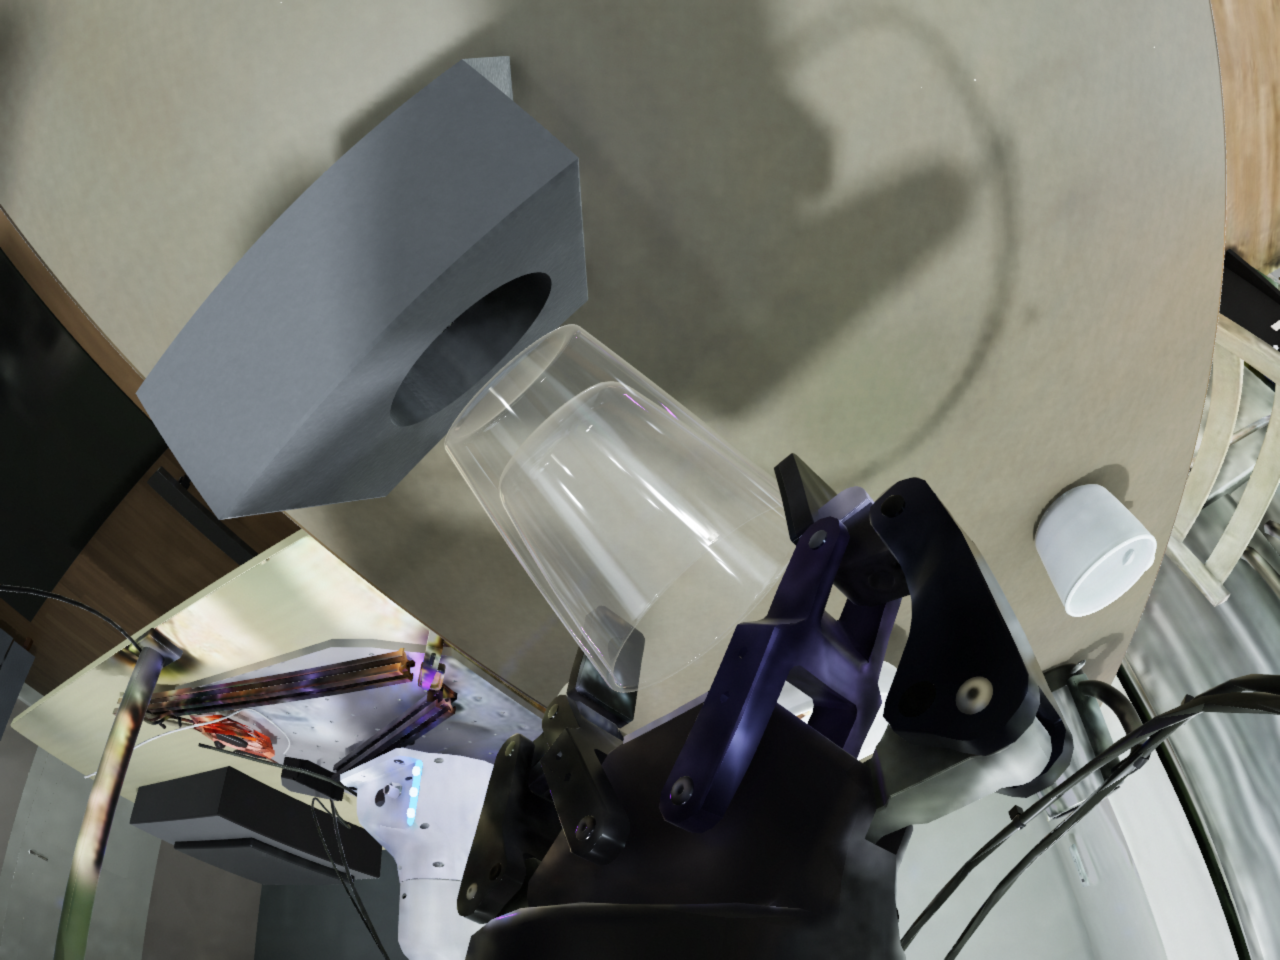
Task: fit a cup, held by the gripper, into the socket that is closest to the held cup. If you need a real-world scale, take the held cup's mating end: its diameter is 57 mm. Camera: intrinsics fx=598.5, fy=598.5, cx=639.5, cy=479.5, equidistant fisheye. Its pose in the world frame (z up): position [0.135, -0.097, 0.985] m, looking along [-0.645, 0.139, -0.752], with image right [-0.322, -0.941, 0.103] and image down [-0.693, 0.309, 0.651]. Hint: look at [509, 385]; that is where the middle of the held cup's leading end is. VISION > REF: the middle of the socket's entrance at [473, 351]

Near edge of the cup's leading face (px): [496, 371]
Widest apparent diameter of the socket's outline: 214 px
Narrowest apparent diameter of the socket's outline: 61 px
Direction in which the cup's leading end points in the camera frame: [-0.68, -0.73, -0.07]

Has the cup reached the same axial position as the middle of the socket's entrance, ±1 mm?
No
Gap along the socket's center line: 13.4 mm
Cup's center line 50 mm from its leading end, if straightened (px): [633, 515]
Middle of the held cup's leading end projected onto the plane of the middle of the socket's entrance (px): [478, 352]

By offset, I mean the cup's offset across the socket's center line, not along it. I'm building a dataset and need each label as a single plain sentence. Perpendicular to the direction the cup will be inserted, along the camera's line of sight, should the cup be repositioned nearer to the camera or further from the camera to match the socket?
It should be repositioned nearer to the camera.

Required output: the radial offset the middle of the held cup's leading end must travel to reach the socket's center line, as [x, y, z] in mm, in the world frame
[2.3, 0.0, 3.6]

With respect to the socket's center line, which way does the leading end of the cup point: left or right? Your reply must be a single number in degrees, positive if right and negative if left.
0

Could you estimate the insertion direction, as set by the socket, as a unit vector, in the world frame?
[0.76, 0.42, -0.50]

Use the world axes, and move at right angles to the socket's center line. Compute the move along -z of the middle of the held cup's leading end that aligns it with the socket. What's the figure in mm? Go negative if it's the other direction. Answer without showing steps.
-3.6

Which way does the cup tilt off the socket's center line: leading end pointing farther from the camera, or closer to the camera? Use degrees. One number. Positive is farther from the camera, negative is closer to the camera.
-1

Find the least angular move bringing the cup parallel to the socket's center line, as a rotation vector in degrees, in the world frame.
[0, 1, 1]

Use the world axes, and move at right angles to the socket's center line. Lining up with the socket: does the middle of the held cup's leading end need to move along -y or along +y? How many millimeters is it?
0.0 mm
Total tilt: 1°
